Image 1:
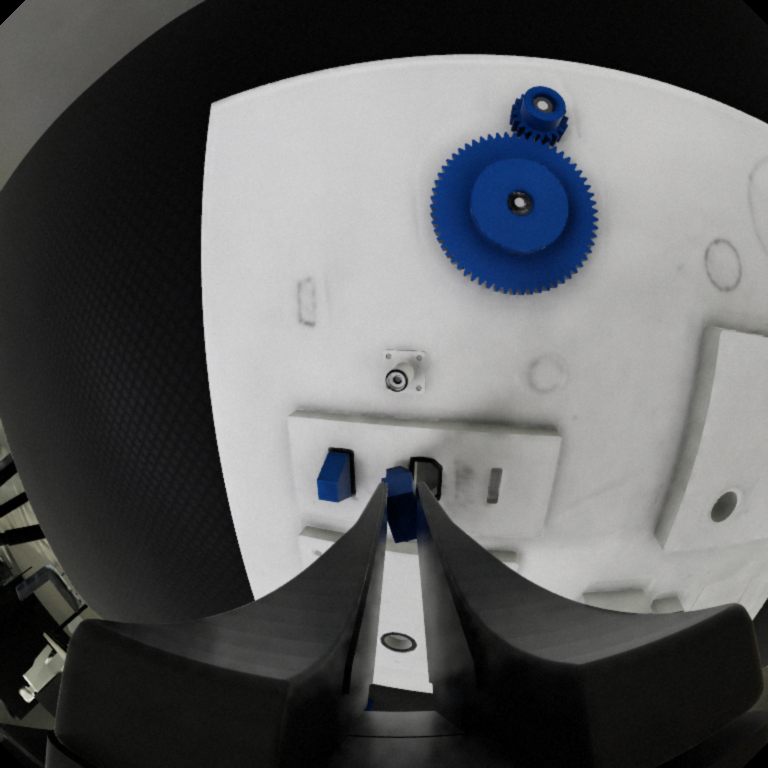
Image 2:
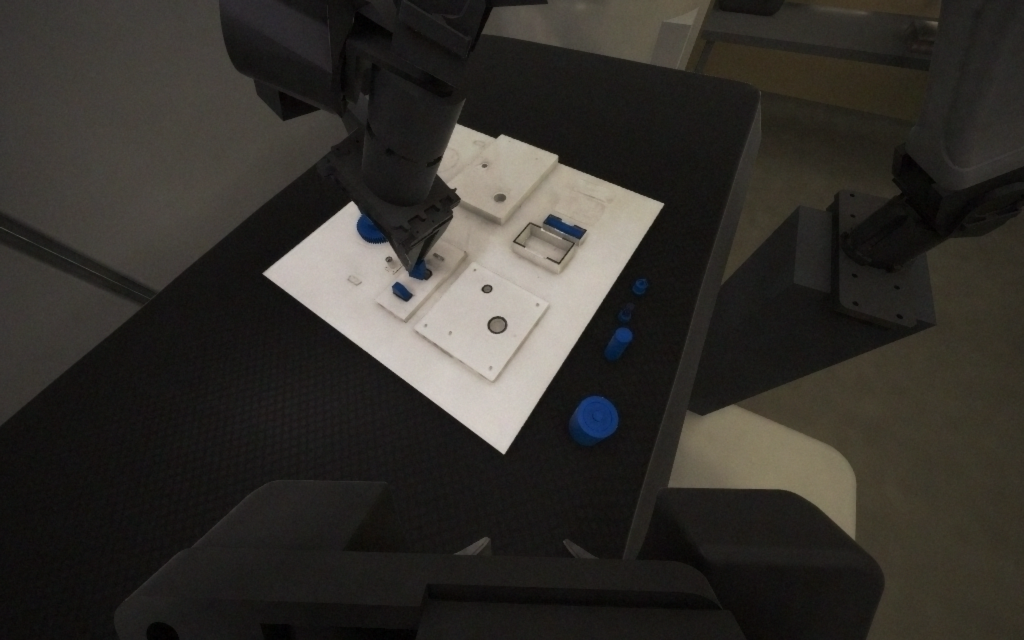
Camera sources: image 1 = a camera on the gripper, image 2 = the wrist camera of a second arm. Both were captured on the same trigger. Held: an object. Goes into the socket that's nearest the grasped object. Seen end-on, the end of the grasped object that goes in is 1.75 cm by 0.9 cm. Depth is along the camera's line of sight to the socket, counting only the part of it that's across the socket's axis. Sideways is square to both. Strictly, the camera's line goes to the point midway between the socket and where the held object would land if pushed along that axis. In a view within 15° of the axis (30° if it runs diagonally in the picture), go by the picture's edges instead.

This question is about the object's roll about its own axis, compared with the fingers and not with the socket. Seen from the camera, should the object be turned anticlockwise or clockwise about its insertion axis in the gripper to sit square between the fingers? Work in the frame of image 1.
Clockwise

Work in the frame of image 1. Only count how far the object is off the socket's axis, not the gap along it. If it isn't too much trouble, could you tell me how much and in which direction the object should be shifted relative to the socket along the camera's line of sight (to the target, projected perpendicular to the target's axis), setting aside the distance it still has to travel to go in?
2.3 mm toward the camera

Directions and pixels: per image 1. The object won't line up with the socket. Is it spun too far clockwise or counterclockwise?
It's spun 16° too far counterclockwise.

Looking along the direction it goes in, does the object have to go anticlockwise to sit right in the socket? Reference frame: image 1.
No

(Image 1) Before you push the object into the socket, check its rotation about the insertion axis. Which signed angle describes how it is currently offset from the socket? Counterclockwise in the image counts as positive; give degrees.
+16°

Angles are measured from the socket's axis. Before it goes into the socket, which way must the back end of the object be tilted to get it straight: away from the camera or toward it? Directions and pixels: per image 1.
The back end must be tilted 3° away from the camera.

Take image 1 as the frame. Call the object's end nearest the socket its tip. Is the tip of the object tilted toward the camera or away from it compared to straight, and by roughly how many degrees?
Away from the camera, 3°

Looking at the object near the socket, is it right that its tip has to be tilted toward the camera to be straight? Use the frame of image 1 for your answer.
Yes

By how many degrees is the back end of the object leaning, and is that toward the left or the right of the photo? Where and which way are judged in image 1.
11°, toward the right.

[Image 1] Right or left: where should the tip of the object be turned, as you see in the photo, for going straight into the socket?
right

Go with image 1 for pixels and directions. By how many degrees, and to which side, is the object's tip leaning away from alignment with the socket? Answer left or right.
11 degrees, left

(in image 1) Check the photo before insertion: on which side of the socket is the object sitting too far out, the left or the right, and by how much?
The left, 8.9 mm
